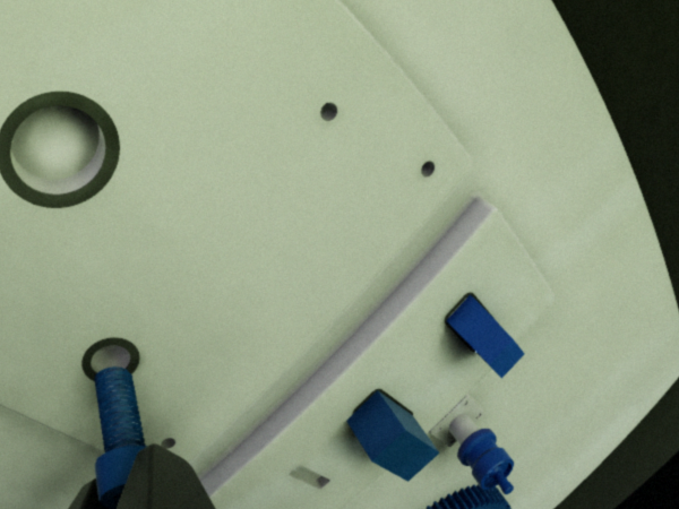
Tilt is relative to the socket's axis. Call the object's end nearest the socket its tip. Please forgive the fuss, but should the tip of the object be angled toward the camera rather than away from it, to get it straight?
No

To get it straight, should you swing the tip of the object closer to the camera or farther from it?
farther

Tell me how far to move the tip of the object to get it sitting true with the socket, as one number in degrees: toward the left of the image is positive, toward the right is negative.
4°
